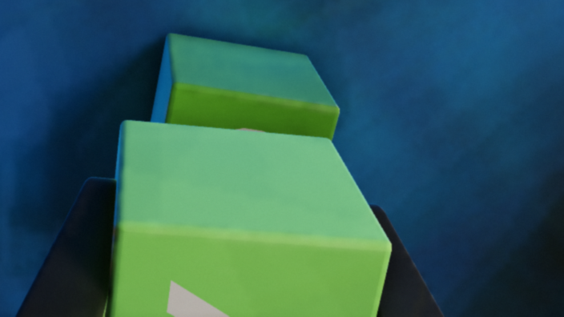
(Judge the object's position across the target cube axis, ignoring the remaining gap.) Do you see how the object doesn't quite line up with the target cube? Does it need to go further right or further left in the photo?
It needs to go further right.

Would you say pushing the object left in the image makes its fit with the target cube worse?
Yes

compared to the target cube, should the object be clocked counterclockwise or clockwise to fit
clockwise

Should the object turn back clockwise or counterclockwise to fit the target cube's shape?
clockwise

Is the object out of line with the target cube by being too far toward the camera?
Yes

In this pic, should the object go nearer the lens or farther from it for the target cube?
Farther

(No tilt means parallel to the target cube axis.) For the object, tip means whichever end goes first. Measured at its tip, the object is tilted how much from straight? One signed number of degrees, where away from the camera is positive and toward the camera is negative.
+2°
